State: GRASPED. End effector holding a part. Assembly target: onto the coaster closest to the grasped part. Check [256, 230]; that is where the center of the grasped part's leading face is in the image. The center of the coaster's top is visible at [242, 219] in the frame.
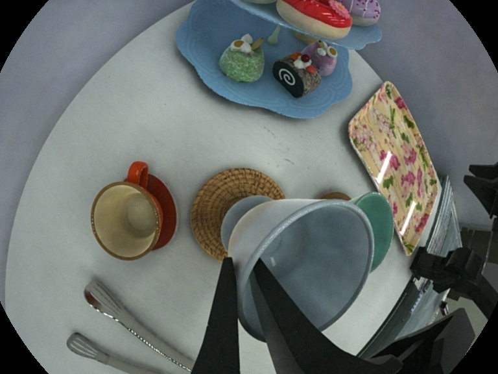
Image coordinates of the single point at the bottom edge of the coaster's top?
[242, 266]
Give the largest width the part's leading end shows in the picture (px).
70 px
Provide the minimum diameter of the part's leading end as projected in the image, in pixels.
63 px
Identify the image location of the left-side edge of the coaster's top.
[191, 219]
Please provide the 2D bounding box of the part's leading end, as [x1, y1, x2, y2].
[220, 195, 287, 262]
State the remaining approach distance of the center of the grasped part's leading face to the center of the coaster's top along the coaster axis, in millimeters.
Unclear when looking along the axis: roughly 14 to 36 mm. A look from the side would settle it.
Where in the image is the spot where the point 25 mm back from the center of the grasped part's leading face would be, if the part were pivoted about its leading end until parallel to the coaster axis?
[264, 237]
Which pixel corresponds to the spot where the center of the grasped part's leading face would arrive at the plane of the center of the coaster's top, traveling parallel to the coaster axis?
[248, 224]
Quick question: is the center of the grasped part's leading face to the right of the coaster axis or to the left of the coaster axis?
right
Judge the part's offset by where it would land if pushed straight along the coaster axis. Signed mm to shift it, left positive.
6.6 mm
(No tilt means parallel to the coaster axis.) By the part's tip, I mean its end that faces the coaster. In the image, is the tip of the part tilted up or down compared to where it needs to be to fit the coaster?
up
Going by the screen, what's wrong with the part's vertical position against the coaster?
It's low
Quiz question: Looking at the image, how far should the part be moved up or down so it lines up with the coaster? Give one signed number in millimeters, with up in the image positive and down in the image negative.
+6.5 mm
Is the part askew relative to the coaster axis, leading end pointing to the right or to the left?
left
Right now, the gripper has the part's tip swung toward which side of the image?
Left
